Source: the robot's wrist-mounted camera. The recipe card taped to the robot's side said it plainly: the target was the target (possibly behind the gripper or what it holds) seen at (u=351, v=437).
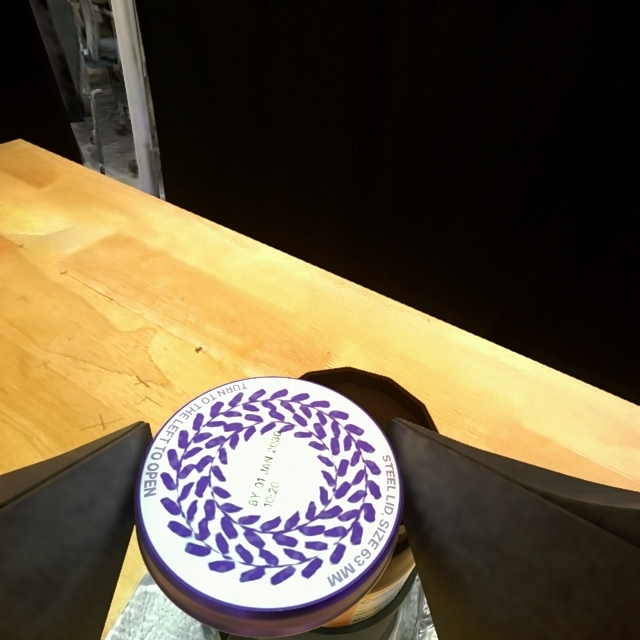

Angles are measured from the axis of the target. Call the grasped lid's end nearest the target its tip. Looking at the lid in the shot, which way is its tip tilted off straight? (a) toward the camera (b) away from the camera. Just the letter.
a
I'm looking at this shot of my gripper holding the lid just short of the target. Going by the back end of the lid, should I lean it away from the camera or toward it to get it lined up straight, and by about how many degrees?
Toward the camera, 6°
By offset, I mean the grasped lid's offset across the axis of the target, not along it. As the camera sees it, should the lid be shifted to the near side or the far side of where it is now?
the far side
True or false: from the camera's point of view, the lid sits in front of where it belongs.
True
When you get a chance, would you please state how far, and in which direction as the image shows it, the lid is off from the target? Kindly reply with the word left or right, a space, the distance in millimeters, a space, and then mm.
left 20 mm
